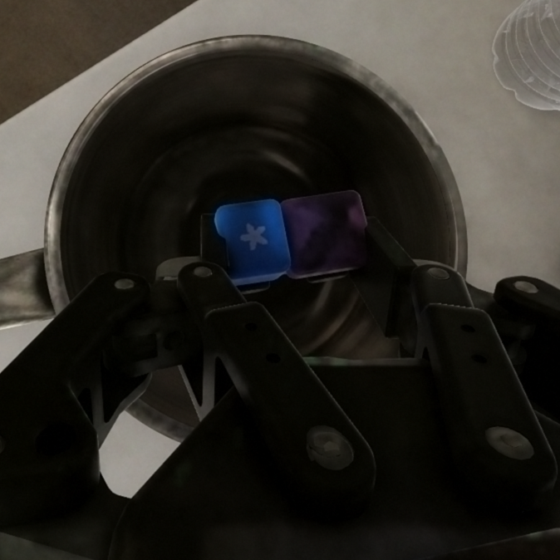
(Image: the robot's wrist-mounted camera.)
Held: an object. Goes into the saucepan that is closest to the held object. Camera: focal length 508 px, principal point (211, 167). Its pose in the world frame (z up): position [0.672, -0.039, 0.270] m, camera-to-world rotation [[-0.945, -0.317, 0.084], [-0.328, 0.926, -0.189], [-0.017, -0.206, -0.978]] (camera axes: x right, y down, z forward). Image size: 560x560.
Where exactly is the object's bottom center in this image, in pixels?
(277, 251)
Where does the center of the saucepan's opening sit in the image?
(254, 228)
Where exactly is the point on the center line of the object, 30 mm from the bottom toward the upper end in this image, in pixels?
(294, 231)
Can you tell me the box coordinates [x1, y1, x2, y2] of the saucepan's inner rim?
[55, 44, 454, 443]
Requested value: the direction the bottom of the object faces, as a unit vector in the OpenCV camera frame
[-0.05, 0.35, 0.93]
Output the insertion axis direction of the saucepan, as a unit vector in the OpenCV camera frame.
[0.02, 0.21, 0.98]
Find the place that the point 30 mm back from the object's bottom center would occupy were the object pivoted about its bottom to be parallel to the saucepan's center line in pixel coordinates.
(288, 246)
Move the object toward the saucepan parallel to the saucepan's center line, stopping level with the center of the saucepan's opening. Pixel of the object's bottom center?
(276, 251)
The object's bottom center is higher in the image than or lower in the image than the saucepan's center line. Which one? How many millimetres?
lower, 8.4 mm
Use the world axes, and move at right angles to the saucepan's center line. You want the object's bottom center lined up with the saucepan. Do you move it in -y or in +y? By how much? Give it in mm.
-y, 5.3 mm
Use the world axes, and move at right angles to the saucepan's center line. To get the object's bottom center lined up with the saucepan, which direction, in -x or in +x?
+x
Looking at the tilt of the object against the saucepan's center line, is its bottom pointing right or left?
left
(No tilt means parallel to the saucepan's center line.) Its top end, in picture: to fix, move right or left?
left
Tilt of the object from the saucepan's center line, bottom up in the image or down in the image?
down
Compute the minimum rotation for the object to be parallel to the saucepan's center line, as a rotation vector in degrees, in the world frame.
[-10, 1, 0]
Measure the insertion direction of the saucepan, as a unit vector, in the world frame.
[0.00, 0.00, -1.00]
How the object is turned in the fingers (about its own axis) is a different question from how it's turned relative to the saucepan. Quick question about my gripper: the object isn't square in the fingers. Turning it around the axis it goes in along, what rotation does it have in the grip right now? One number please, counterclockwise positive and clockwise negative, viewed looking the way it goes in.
9°
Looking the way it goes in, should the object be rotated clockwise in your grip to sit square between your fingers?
Yes
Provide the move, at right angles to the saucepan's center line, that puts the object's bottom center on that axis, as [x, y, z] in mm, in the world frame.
[10.4, -5.3, 0.0]
